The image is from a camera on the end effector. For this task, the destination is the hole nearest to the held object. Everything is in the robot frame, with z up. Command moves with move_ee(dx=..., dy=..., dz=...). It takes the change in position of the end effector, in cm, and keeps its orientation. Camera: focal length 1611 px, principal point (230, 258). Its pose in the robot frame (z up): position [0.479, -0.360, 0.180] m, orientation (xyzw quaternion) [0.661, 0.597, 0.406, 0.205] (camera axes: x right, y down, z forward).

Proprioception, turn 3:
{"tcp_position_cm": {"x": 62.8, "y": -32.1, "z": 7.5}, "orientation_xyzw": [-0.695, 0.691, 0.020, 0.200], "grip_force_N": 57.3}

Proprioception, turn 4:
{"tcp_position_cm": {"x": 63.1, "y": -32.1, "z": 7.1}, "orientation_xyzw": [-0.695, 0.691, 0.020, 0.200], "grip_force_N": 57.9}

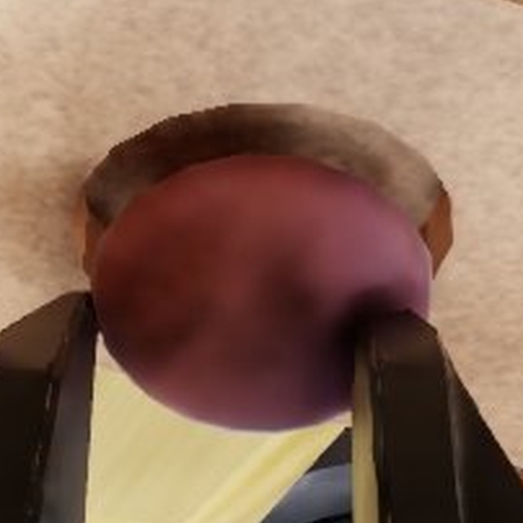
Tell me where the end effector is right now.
{"x": 63.1, "y": -32.1, "z": 7.1}
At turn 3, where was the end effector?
{"x": 62.8, "y": -32.1, "z": 7.5}
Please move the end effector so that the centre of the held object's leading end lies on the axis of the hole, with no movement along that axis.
move_ee(dx=-0.3, dy=0.0, dz=0.0)
